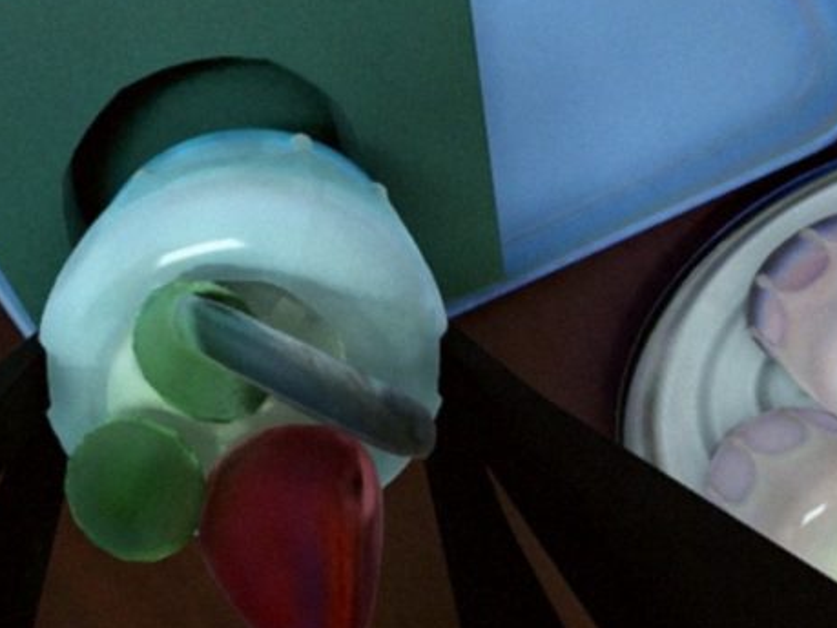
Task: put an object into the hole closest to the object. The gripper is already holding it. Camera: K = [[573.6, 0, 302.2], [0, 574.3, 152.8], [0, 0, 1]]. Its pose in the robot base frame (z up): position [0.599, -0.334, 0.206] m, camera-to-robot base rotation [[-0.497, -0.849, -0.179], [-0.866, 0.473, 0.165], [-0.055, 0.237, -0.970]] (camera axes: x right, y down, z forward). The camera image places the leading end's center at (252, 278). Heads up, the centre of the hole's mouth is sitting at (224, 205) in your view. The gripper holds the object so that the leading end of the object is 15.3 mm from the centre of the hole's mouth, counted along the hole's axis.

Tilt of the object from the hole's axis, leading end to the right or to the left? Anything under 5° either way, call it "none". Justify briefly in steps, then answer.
Leading end at (252, 278)
50 mm back along its center line: (244, 475)
If it were straight, that would be at (321, 487)
The difference has a component of 69.5 px to the left
At about 7.71 px/mm, that's 69.5 / 7.71 = 9.0 mm
Its tail end leans asin(9.0 / 50) = 10° that way, so its leading end points to the right
Final answer: right
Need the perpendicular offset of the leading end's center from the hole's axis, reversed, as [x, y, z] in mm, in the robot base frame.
[10.1, -2.4, 2.6]
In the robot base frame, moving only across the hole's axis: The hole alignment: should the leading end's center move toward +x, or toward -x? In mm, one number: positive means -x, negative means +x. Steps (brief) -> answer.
Move to the right ≈ -0.8 mm, along [-0.23, -0.93, -0.27]
Move away from the viewer ≈ -10.6 mm, along [-0.93, 0.30, -0.22]
x: -0.8 × -0.23 + -10.6 × -0.93 = 10.0 mm
Final answer: -10.0
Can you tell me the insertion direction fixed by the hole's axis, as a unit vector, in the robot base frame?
[0.29, 0.20, -0.94]
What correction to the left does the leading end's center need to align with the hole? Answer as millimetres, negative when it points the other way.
+0.8
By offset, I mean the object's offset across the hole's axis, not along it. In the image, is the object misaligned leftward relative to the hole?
No
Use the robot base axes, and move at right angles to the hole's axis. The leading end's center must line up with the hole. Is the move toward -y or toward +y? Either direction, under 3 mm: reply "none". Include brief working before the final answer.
Move to the right ≈ -0.8 mm, along [-0.23, -0.93, -0.27]
Move away from the viewer ≈ -10.6 mm, along [-0.93, 0.30, -0.22]
y: -0.8 × -0.93 + -10.6 × 0.3 = -2.4 mm
Final answer: none
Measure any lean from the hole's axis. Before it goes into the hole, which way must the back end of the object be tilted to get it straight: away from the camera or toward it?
The back end must be tilted 7° away from the camera.
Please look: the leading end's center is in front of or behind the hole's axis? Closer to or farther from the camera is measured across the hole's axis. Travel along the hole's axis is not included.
behind
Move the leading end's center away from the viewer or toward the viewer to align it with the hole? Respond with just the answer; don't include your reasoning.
toward
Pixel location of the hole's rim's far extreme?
(262, 319)
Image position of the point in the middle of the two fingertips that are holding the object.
(250, 332)
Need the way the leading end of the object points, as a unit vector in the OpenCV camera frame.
[-0.06, -0.31, 0.95]
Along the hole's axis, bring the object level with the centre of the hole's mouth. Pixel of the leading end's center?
(240, 241)
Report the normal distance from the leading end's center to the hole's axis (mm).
10.7
